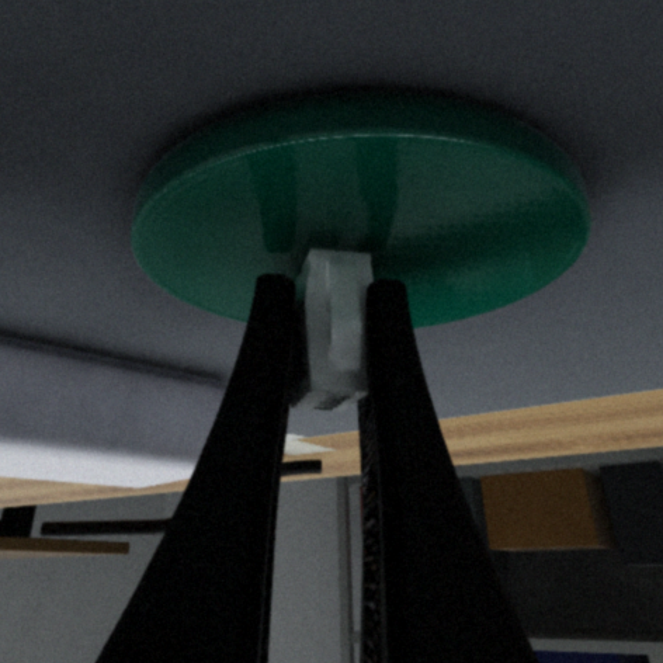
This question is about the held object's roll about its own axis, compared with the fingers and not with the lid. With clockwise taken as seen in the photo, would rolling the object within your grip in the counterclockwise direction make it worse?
No
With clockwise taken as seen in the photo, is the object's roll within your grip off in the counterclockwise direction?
No
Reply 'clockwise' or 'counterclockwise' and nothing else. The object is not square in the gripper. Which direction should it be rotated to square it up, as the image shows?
counterclockwise
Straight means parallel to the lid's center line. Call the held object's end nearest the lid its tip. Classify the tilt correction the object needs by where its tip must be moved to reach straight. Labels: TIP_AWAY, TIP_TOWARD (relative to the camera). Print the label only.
TIP_AWAY
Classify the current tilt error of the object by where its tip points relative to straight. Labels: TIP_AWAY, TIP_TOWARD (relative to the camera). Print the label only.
TIP_TOWARD
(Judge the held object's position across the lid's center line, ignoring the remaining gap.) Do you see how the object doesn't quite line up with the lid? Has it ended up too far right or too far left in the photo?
It's ended up too far left.
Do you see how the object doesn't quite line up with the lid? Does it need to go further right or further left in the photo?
It needs to go further right.
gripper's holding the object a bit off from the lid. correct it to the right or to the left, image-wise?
to the right
